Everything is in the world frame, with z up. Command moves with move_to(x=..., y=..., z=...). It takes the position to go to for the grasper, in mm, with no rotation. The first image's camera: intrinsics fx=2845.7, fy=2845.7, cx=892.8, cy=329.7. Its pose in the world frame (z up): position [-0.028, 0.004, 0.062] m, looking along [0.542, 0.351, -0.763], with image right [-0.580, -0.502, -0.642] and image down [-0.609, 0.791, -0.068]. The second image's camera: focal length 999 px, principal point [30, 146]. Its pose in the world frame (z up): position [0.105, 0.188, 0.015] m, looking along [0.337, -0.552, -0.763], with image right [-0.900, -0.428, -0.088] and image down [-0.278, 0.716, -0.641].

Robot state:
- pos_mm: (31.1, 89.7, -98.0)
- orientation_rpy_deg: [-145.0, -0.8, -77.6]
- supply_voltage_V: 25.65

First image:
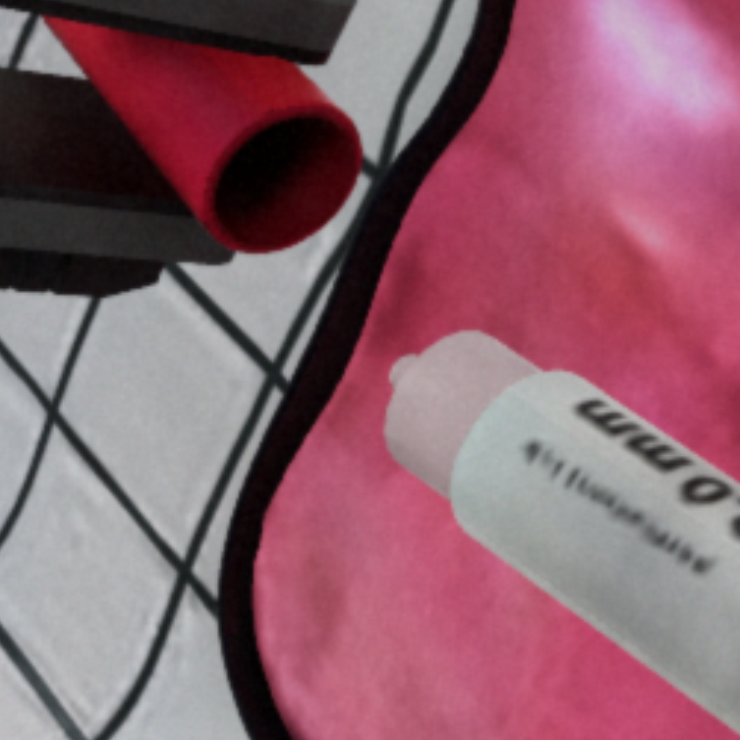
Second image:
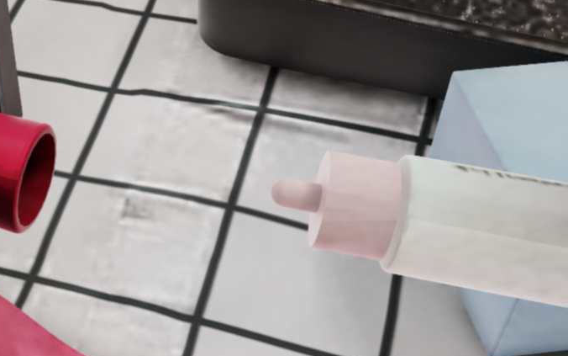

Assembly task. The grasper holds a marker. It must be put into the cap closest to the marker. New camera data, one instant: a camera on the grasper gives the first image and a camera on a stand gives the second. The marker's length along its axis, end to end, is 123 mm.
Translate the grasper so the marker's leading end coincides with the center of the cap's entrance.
move_to(x=63.6, y=93.2, z=-107.0)
